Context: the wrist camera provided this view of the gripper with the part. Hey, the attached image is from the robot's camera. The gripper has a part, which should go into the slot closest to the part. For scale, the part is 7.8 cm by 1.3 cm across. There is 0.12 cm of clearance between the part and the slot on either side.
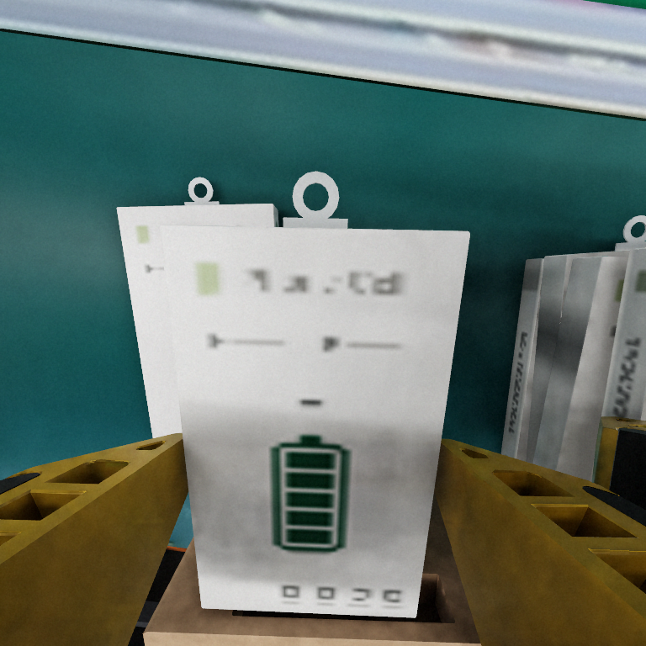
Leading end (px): (309, 592)
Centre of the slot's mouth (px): (341, 593)
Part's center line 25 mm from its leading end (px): (310, 540)
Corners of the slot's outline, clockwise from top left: (245, 568), (438, 573), (456, 623), (231, 615)
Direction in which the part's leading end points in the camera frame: [-0.02, 0.97, 0.22]
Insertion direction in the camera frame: [0.00, 0.98, 0.19]
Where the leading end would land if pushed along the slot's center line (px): (309, 595)
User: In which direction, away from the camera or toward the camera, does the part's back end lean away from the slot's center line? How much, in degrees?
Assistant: 2 deg toward
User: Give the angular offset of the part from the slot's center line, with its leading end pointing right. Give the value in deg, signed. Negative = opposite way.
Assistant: -2
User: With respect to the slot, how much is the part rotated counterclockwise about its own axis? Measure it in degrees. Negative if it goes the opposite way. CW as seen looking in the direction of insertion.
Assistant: 0
